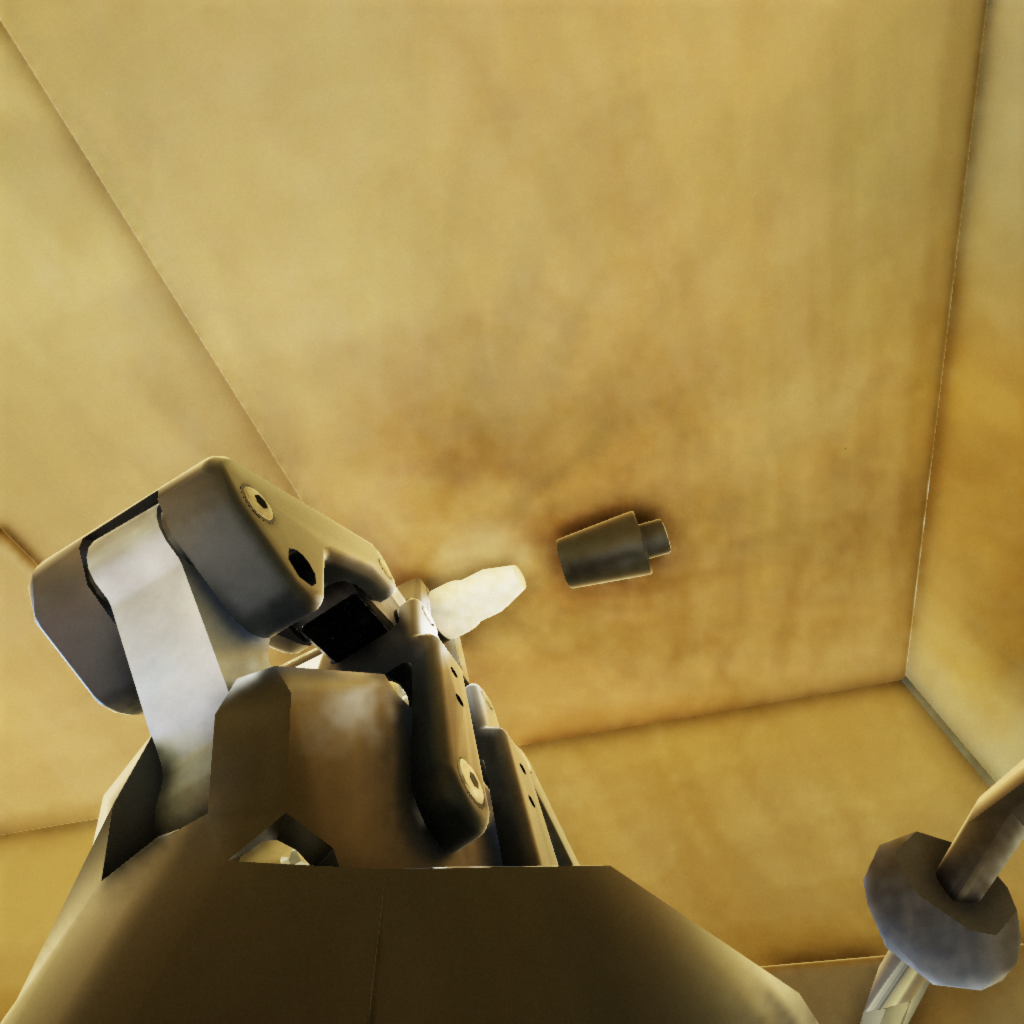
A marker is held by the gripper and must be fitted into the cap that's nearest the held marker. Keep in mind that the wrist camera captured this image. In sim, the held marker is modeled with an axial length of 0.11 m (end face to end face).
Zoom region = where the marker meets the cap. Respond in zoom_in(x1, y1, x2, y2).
zoom_in(370, 460, 620, 710)
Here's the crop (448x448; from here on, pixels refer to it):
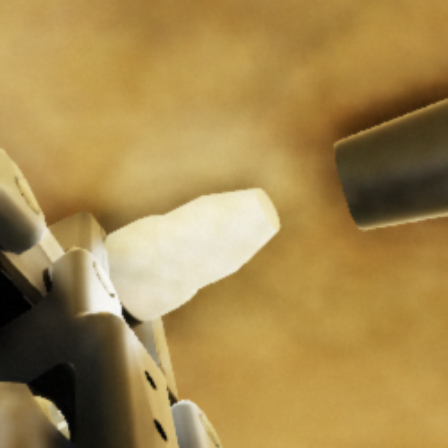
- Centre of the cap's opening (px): (349, 185)
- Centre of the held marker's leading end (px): (268, 209)
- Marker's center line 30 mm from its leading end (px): (124, 279)
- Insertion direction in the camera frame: [0.94, -0.29, -0.20]
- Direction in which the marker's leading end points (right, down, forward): [0.86, -0.46, -0.22]
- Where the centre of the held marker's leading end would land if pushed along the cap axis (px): (351, 185)
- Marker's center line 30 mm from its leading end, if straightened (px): (112, 252)
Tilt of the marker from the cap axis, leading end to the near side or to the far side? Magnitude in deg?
Near side, 2°
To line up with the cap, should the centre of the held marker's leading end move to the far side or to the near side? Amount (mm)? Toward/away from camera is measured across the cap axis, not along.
Hard to tell from this view: probably between 7.0 mm to the near side and 3.0 mm to the far side. I'd look again from closer, or from another side.
